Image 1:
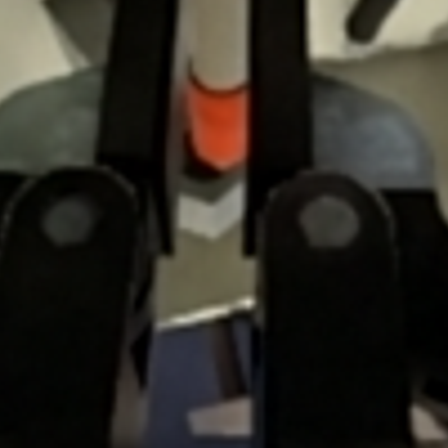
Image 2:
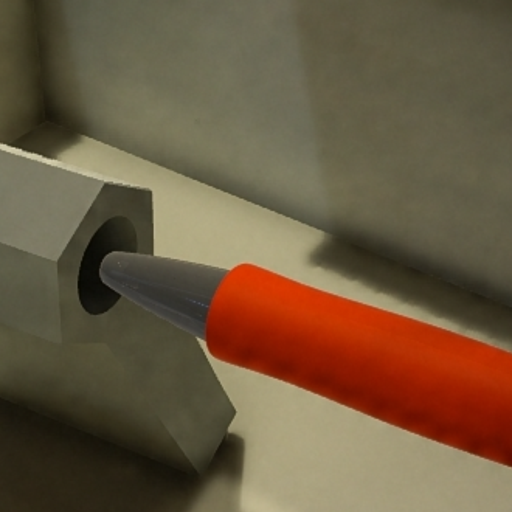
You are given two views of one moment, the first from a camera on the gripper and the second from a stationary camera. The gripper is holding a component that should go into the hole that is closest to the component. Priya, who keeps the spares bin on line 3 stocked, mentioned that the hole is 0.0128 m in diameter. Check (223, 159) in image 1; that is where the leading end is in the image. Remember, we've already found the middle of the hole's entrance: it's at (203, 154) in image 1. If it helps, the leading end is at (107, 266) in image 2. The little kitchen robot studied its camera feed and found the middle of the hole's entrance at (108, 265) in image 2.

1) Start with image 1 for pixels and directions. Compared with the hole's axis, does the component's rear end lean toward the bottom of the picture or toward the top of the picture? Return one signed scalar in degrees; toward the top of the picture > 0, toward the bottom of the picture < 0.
1
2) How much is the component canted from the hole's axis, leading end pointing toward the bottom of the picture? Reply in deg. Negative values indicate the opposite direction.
1
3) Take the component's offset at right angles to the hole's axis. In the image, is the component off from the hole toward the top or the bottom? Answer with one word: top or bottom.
bottom
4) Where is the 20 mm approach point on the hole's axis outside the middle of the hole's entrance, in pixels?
(201, 127)
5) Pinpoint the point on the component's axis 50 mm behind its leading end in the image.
(222, 77)
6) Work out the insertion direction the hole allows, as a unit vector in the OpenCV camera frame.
[-0.05, 0.33, 0.94]
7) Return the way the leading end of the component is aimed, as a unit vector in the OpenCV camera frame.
[-0.05, 0.34, 0.94]
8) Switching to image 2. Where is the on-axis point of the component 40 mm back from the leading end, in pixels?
(410, 373)
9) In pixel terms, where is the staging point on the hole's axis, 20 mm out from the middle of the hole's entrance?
(247, 312)
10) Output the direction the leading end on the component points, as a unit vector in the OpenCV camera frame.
[-0.84, -0.28, 0.46]
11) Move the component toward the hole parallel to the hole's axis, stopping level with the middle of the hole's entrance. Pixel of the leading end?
(88, 260)
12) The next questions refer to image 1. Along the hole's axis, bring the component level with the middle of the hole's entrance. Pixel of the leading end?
(223, 163)
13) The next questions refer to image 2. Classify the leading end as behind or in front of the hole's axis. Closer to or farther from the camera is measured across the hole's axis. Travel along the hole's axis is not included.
In front
